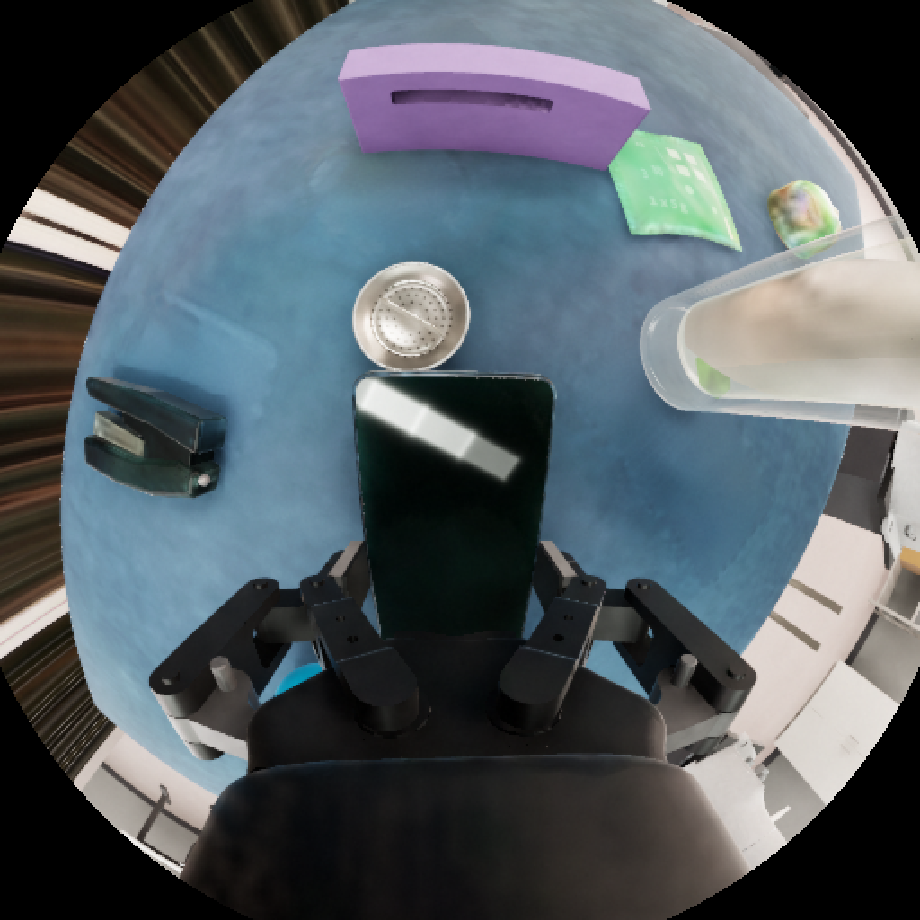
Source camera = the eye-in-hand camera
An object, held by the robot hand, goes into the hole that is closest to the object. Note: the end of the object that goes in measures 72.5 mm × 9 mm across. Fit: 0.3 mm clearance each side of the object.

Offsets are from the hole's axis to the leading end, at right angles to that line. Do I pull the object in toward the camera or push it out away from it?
Pull it in toward the camera, 3.9 mm.
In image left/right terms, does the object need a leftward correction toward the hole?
No
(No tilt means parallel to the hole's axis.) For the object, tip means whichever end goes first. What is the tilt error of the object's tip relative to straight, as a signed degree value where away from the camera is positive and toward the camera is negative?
-10°
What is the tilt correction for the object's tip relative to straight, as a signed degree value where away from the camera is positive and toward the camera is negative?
+10°
